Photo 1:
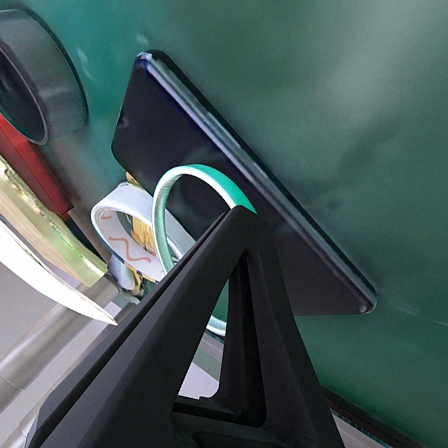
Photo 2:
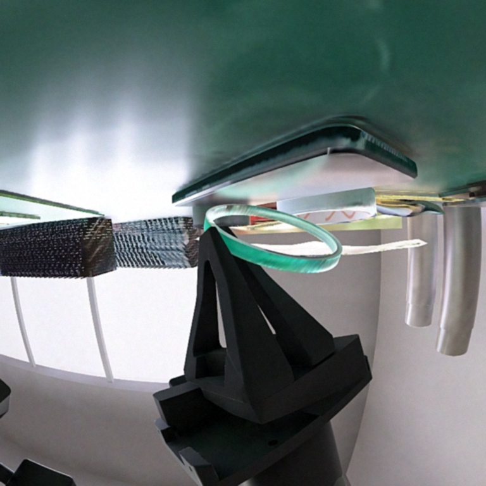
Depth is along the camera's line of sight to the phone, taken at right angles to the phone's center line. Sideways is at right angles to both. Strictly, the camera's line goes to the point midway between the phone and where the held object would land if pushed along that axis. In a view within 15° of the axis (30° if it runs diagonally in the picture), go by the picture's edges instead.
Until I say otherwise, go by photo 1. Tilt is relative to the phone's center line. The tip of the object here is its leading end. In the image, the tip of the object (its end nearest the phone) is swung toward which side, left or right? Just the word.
right
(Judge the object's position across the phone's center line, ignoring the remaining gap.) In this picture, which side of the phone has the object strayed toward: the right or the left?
It has strayed toward the right.
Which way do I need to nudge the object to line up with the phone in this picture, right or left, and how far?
Left, 1.3 mm
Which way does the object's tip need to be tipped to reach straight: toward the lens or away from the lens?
Toward the lens, by 7.0°.
